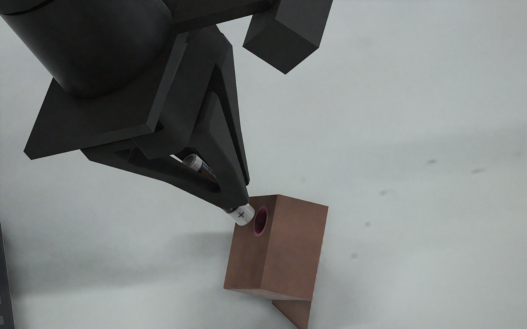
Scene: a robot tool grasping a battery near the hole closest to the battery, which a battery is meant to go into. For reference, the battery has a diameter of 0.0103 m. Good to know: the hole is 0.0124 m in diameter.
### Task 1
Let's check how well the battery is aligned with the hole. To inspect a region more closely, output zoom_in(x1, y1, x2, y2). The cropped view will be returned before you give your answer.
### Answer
zoom_in(190, 170, 290, 270)
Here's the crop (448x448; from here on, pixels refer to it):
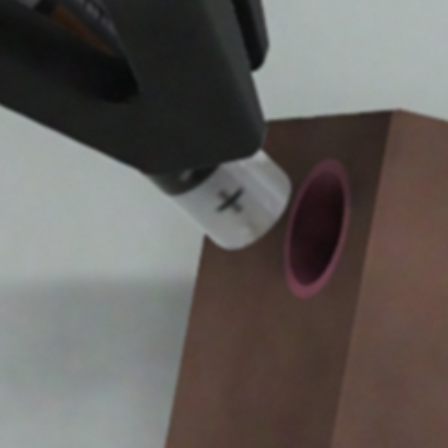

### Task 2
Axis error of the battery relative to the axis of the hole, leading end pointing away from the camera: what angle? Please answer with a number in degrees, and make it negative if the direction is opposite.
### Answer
11

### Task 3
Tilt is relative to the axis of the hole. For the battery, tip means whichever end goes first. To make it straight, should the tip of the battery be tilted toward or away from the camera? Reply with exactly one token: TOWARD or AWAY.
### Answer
TOWARD

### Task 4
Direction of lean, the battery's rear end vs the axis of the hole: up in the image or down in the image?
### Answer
Up

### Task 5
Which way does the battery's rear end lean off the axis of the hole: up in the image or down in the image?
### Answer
Up

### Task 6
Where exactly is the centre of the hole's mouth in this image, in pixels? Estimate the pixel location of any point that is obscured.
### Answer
(316, 228)

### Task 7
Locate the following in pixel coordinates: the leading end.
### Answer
(259, 215)

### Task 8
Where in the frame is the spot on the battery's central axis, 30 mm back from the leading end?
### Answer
(76, 45)

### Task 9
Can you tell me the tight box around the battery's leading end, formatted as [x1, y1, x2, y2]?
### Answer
[220, 176, 297, 255]

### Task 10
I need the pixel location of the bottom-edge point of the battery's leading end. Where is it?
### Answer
(231, 255)

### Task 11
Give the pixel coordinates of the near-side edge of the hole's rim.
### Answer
(340, 234)

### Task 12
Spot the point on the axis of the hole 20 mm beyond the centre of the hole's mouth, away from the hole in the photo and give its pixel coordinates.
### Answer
(146, 188)

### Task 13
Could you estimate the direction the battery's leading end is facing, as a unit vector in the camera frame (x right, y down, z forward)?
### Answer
[0.62, 0.60, 0.51]

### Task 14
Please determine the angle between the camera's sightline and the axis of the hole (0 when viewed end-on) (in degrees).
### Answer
65°

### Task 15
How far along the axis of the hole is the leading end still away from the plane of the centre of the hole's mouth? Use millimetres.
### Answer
6.9 mm

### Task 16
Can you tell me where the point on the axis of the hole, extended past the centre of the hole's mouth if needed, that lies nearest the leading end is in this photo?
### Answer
(258, 214)

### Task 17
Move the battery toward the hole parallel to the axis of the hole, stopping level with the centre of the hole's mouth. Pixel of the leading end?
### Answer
(317, 229)
